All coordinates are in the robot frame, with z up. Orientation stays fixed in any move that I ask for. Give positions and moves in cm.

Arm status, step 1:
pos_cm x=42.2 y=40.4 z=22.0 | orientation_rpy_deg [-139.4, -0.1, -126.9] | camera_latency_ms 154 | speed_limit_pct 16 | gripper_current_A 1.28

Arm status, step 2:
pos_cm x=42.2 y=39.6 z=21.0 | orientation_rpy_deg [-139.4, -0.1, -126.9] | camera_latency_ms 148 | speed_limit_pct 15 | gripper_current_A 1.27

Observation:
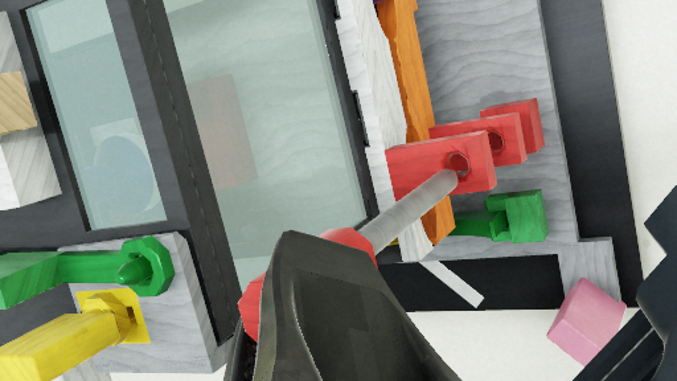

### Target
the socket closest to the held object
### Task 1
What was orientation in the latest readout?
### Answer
[-139.4, -0.1, -126.9]
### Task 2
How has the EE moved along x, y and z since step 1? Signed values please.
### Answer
x=0.0 y=-0.8 z=-1.0
